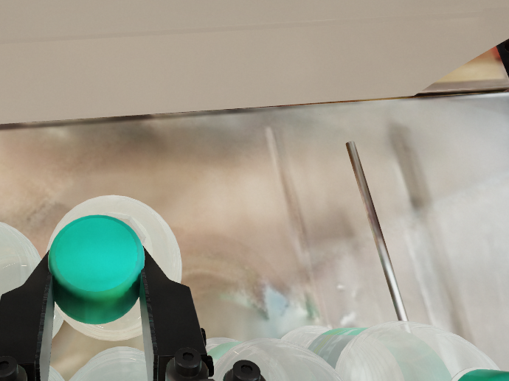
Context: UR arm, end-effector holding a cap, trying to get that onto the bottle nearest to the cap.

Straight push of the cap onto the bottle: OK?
Not yet. Tilt the cap's tail end 21.8° down in the image, pivoting on its lower end. Shift the cap 5 mm right and 14 mm up in the image. Then slide it straight on.
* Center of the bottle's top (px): (113, 245)
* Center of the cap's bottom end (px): (96, 279)
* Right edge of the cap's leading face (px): (142, 280)
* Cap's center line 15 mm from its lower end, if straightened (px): (95, 275)
